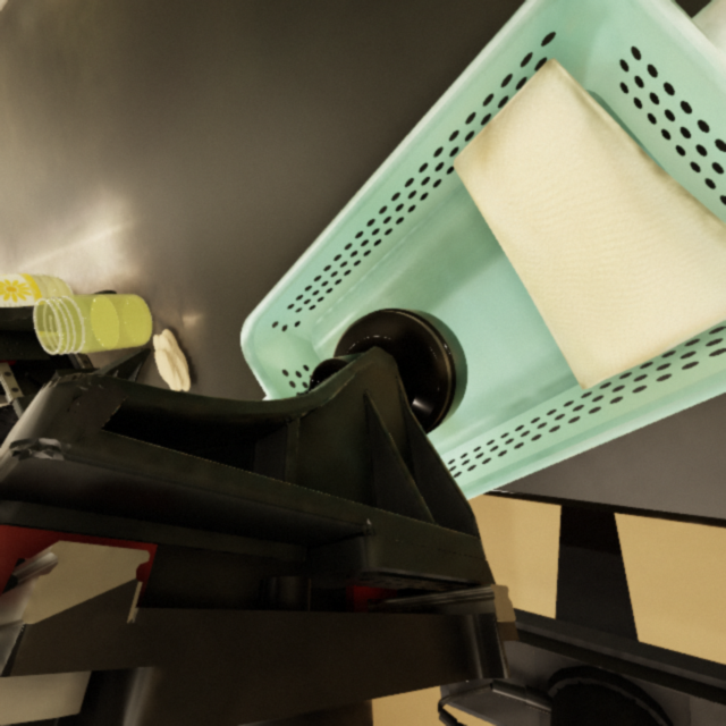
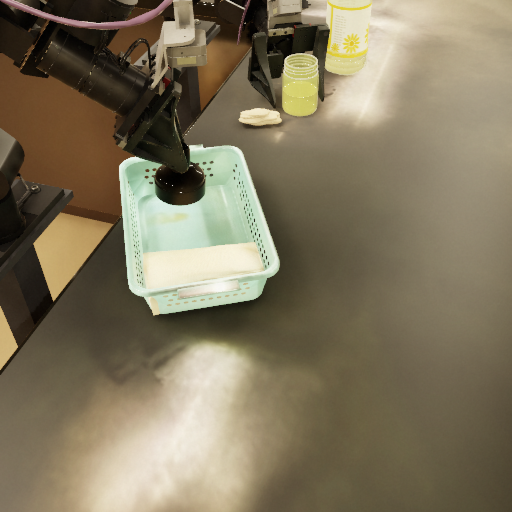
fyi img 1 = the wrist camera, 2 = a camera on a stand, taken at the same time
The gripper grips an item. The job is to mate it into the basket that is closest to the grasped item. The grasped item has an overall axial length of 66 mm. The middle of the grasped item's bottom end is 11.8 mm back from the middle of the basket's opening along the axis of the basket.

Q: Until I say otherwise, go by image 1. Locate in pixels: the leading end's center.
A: (406, 371)

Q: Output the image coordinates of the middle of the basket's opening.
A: (441, 323)

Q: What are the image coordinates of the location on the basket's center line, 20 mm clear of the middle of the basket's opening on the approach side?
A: (428, 326)

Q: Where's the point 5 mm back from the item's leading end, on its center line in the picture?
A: (402, 372)

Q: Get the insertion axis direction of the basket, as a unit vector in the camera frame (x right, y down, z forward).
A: [0.49, -0.17, 0.85]

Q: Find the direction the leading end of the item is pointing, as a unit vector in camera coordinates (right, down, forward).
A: [0.52, -0.10, 0.85]

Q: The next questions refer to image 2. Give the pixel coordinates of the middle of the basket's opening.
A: (192, 208)

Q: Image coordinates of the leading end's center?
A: (180, 190)

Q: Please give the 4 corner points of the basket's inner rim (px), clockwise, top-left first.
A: (121, 159), (237, 145), (278, 269), (133, 291)

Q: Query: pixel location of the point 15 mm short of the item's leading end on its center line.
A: (180, 181)

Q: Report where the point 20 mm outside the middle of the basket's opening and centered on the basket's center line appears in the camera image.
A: (190, 196)

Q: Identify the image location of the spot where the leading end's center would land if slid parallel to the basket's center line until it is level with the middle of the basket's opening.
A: (181, 197)

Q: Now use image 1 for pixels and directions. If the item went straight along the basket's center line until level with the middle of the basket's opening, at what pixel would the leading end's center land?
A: (414, 367)

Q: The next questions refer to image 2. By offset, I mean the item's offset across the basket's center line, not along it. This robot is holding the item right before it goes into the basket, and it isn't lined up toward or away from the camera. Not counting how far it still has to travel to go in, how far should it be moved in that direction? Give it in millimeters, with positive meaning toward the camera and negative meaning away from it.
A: +25.9 mm

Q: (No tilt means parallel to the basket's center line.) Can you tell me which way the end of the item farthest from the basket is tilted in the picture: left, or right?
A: Right

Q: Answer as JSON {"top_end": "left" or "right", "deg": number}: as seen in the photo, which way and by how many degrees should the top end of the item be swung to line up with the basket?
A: {"top_end": "left", "deg": 4}
